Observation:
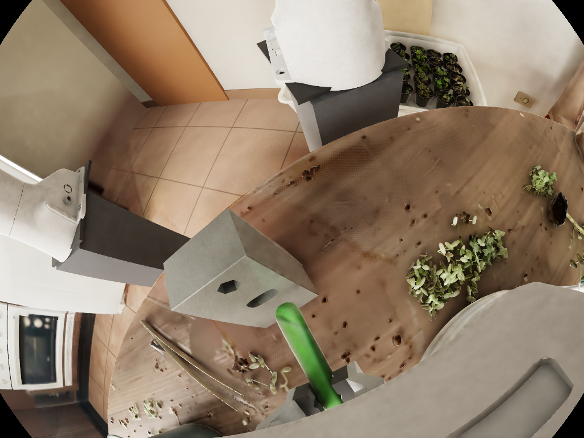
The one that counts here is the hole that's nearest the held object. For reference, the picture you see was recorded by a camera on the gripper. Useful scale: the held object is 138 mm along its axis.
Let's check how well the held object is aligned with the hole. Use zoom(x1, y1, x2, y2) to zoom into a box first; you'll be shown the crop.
zoom(200, 268, 370, 438)
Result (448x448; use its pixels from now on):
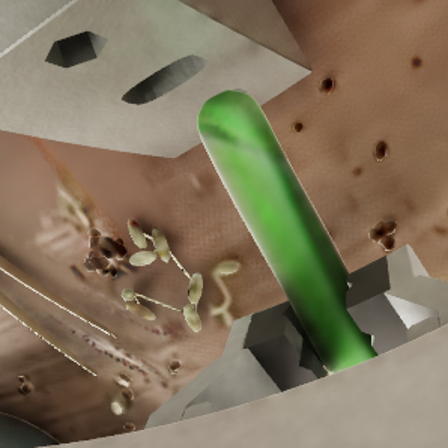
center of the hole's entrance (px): [164, 81]
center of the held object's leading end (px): [217, 95]
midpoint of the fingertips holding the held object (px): [337, 304]
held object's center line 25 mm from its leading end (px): [266, 193]
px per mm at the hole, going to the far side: 1.7
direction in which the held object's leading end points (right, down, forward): [-0.43, -0.76, 0.49]
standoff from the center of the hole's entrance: 7.8 mm
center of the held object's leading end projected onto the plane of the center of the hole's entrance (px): [203, 67]
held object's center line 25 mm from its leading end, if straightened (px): [266, 191]
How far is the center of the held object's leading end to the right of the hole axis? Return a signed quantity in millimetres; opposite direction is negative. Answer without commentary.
+9.5
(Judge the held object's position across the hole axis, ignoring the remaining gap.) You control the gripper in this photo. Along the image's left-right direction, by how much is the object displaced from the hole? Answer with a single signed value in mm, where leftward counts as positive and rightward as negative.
-9.5 mm
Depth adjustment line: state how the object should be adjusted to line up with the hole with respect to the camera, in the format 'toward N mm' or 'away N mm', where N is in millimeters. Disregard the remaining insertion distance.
toward 2.3 mm
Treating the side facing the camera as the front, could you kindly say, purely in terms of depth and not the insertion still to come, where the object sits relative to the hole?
Behind it
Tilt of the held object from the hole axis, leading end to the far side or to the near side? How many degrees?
8° to the near side
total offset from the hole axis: 9.7 mm
